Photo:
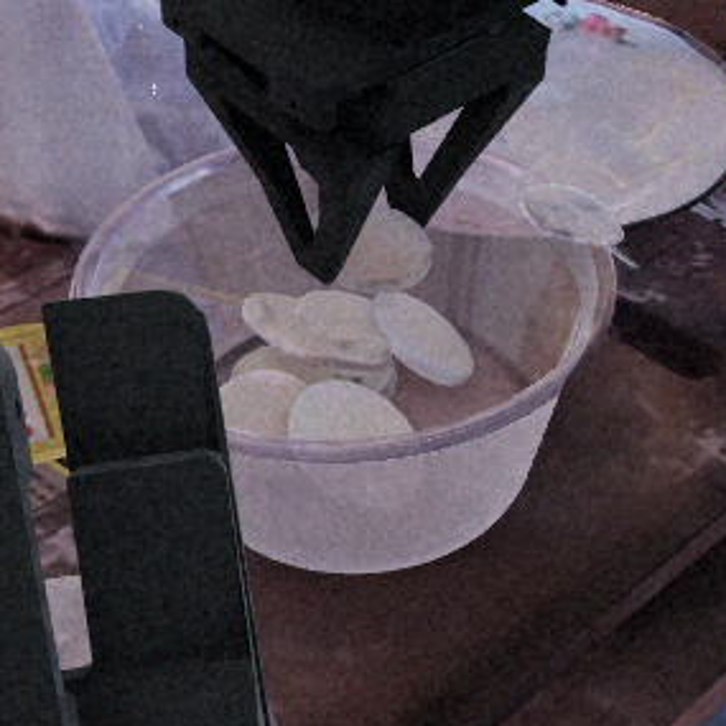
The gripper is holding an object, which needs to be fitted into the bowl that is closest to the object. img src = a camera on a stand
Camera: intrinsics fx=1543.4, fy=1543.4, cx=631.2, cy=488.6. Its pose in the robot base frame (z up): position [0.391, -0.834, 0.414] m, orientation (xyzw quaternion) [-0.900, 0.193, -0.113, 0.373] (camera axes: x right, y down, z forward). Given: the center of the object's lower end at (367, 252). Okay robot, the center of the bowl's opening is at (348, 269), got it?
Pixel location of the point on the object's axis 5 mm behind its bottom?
(368, 241)
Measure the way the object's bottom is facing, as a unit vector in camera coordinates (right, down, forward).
[-0.23, 0.62, 0.75]
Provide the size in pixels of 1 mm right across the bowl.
3.0
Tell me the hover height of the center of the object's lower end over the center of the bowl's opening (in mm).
12.4
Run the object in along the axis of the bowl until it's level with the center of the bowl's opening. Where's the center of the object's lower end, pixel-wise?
(369, 283)
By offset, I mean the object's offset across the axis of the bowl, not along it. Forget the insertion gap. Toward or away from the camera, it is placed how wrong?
Too much toward the camera
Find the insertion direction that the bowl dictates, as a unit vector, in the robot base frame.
[0.00, 0.00, -1.00]
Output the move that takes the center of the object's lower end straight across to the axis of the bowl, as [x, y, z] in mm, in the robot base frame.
[-4.1, 9.6, 0.0]
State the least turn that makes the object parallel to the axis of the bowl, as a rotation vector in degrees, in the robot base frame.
[-10, -6, 0]
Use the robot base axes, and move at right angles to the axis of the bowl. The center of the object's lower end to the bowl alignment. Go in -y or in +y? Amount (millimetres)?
9.6 mm +y
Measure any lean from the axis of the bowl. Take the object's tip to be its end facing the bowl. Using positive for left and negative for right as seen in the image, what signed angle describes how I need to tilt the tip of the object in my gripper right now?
-8°
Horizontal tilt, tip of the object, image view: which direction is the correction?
Right
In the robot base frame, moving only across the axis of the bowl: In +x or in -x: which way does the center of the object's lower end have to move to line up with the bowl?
-x
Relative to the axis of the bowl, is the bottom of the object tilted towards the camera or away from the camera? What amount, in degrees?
8° away
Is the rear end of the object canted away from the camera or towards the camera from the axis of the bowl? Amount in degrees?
8° towards
